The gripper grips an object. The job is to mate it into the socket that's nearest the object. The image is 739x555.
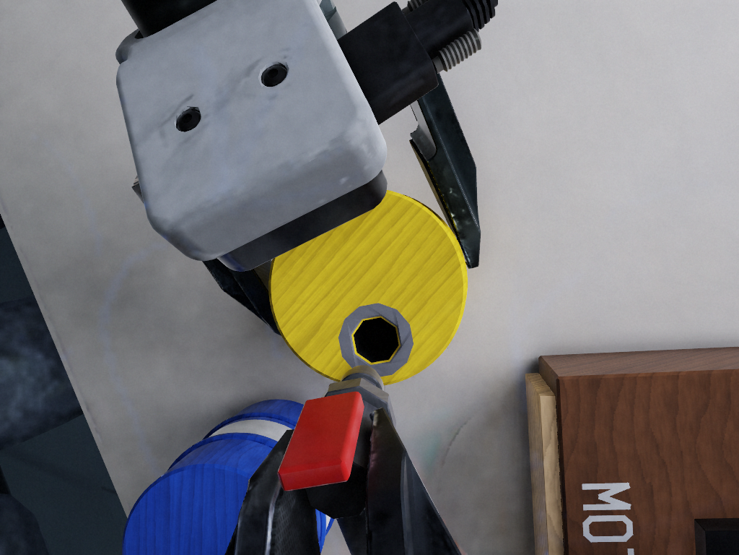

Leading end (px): [363, 380]
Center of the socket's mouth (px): [375, 340]
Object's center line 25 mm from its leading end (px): [352, 426]
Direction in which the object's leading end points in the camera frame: [0.09, -0.29, 0.95]
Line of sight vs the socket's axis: 10°
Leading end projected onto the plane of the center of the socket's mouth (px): [369, 369]
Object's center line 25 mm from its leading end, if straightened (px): [350, 402]

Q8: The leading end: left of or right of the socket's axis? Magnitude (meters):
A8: 0.0018 m left

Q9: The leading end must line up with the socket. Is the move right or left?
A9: Right

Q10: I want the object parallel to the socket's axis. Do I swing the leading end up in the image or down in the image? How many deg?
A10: 14° down

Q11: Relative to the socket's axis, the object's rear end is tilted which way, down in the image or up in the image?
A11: Down

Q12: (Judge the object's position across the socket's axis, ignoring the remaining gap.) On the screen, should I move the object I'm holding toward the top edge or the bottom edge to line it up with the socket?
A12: top

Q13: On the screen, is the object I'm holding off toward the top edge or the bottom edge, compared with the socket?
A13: bottom
